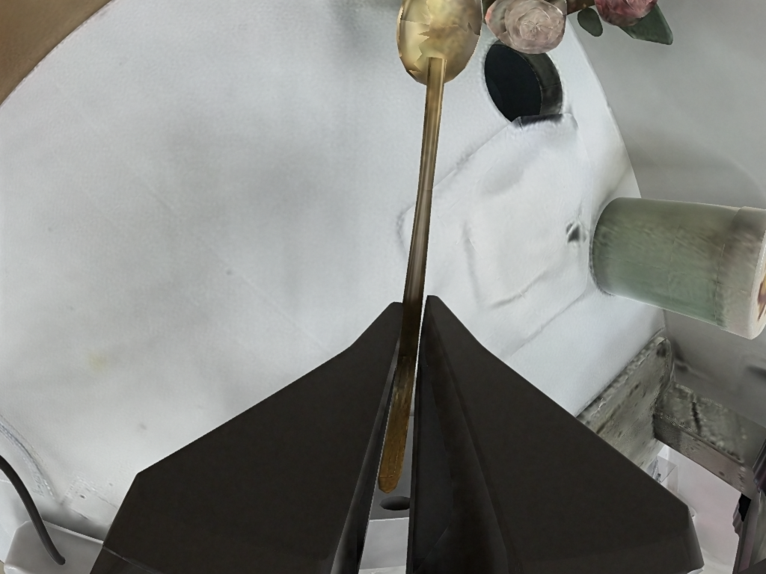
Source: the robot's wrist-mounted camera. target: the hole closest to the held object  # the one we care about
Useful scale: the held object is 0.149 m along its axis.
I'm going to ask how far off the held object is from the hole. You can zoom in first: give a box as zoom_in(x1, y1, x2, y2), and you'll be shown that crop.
zoom_in(300, 400, 420, 520)
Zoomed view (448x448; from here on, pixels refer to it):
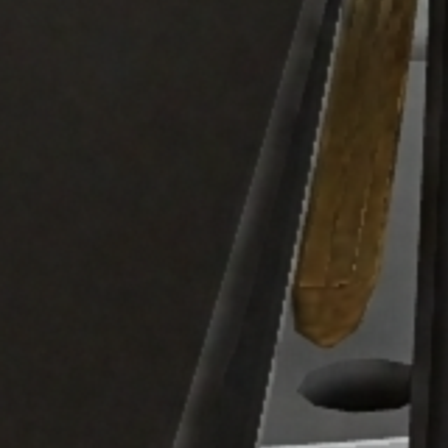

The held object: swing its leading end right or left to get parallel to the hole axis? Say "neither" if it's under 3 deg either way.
neither

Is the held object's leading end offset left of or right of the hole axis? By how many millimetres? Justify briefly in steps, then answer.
Leading end at (325, 341), hole at (366, 384)
Gap along the axis ≈ 5.2 mm
Pushed straight in, it lands at (319, 379)
Its miss has a component of 47.3 px left
Scale that way ≈ 10.65 px/mm
Offset = 47.3 / 10.65 = 4.4 mm
Answer: Left, 4.4 mm

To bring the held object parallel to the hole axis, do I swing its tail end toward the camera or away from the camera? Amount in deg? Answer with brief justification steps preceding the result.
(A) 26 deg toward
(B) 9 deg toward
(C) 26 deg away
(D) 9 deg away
Leading end at (325, 341)
30 mm back along its center line: (359, 115)
If it were straight, that would be at (369, 83)
The difference has a component of 30.2 px toward the camera
At about 6.73 px/mm, that's 30.2 / 6.73 = 4.5 mm
Its tail end leans asin(4.5 / 30) = 9° that way, so its leading end points away from the camera
Answer: D
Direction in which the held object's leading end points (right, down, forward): [-0.08, 0.93, 0.35]
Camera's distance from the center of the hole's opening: 13.7 cm
